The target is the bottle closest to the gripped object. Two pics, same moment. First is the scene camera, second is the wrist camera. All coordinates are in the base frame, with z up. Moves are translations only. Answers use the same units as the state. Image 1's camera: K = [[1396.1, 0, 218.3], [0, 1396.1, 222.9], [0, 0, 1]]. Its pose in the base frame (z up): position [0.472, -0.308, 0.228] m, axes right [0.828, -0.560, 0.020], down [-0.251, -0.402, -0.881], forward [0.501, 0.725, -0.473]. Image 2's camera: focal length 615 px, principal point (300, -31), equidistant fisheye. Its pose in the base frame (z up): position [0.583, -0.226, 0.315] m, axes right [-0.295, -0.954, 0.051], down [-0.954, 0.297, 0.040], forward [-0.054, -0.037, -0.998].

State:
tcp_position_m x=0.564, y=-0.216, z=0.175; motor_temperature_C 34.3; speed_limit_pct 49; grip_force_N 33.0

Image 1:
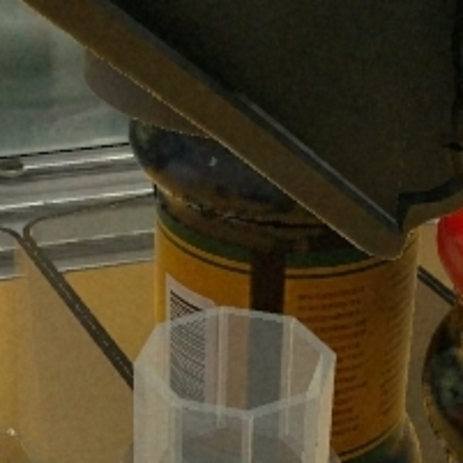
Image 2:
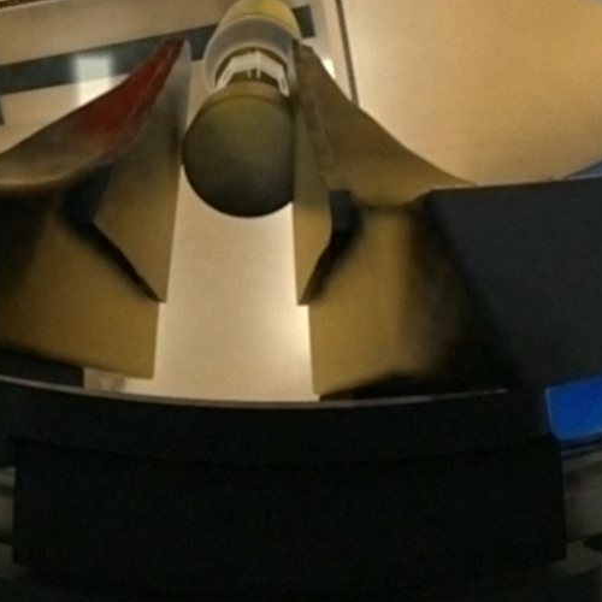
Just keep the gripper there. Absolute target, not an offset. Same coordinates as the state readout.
x=0.564, y=-0.216, z=0.175

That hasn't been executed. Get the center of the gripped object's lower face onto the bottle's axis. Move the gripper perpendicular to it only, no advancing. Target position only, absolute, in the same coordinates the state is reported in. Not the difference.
x=0.566, y=-0.216, z=0.175
